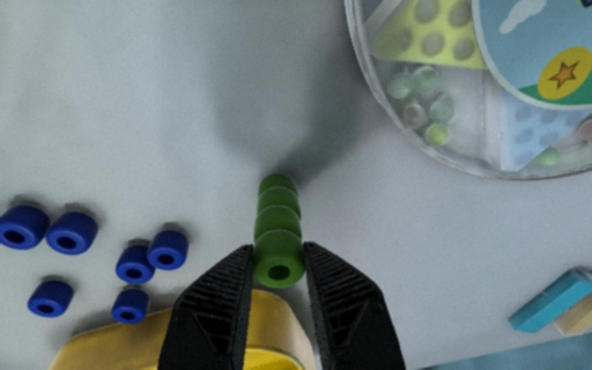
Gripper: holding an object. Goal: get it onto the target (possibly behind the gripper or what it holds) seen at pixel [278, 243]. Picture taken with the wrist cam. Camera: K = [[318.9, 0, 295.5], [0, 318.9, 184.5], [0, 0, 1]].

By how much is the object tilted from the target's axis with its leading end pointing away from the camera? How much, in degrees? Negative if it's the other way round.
0

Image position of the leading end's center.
x=278, y=245

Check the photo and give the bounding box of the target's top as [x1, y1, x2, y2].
[255, 226, 301, 259]

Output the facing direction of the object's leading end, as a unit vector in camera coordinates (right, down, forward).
[-0.07, -0.58, 0.81]

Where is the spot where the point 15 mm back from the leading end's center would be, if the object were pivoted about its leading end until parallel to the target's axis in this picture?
x=279, y=266

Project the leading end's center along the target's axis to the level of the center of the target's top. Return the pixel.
x=278, y=243
